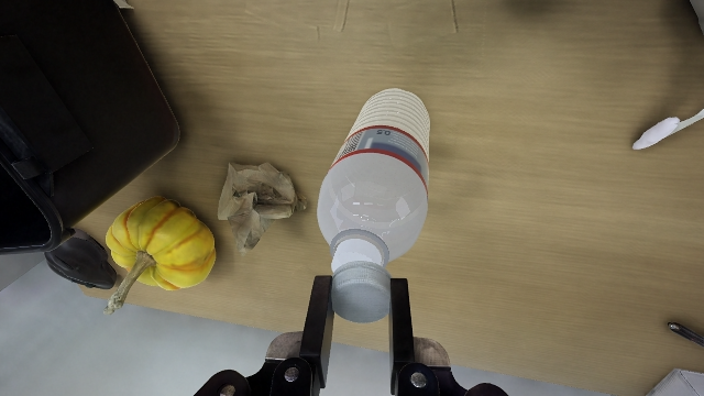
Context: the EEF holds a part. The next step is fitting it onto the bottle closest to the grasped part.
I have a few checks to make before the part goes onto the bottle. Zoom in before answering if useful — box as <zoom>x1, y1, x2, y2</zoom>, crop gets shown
<zoom>310, 200, 440, 330</zoom>
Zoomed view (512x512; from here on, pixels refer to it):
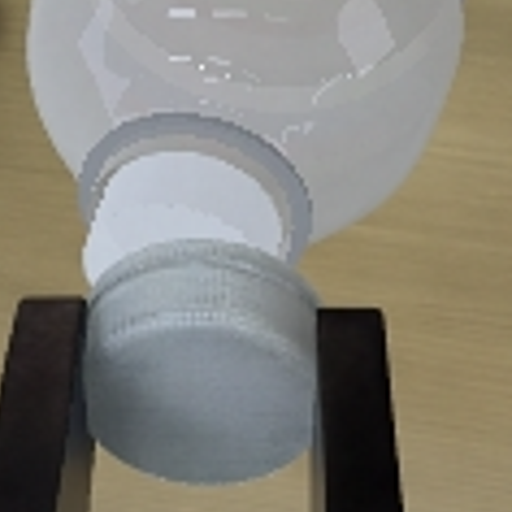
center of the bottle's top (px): (175, 275)
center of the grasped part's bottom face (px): (205, 328)
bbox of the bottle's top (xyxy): [83, 204, 270, 342]
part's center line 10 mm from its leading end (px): (200, 399)
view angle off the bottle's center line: 47°
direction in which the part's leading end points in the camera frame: [0.07, -0.54, 0.84]
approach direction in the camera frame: [0.20, -0.55, 0.81]
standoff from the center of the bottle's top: 4.8 mm
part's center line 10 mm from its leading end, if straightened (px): (188, 399)
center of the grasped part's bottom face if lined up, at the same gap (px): (167, 307)
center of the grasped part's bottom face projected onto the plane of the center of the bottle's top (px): (212, 297)
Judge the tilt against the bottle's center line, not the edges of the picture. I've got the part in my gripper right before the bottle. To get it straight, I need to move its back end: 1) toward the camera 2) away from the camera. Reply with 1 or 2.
2
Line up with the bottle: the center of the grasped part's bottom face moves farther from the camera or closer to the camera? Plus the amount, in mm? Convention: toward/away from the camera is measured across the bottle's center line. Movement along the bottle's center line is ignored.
closer, 1.9 mm
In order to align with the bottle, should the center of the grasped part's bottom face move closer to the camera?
yes
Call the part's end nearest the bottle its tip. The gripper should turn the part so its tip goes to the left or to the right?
So the tip goes to the right.
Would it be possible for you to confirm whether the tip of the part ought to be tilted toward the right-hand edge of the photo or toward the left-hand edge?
It ought to be tilted toward the right-hand edge.
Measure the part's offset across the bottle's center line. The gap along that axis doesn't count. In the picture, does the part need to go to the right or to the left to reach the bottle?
It needs to go to the left.
